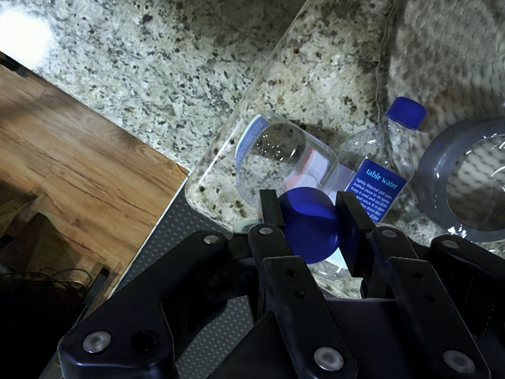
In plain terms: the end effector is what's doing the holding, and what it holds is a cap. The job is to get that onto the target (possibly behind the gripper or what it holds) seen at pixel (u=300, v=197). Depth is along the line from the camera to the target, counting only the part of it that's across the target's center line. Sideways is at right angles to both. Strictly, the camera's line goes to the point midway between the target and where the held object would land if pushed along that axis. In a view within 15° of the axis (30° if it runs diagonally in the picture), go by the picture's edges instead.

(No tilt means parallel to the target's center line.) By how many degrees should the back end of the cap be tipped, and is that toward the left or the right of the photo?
5°, toward the right.

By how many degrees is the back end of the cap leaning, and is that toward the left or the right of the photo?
5°, toward the left.

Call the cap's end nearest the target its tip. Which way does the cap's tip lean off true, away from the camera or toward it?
Toward

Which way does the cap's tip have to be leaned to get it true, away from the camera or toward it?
Away

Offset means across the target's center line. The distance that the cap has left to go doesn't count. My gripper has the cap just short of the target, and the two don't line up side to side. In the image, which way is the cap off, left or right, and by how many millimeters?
Left, 4.1 mm
